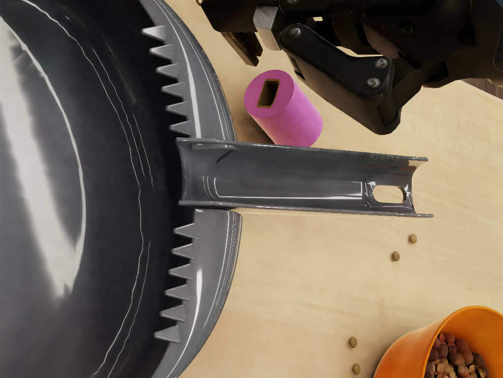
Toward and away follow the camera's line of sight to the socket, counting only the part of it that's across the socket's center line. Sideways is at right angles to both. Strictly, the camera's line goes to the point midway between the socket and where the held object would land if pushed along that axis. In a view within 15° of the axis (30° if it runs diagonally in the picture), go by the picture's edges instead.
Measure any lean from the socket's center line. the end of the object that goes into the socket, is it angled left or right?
left
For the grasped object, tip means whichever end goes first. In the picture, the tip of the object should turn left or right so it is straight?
right
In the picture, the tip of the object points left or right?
left
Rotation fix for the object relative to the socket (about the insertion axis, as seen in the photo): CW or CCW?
CCW
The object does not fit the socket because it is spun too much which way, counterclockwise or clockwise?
clockwise
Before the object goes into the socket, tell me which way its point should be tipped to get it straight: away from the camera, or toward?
Toward
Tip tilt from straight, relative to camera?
4° away from the camera.
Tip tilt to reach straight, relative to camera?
4° toward the camera.
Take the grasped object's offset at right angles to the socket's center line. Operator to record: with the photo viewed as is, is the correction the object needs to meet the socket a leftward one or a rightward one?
Leftward
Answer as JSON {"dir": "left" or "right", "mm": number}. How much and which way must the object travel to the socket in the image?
{"dir": "left", "mm": 5}
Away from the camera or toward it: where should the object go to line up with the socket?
Away from it
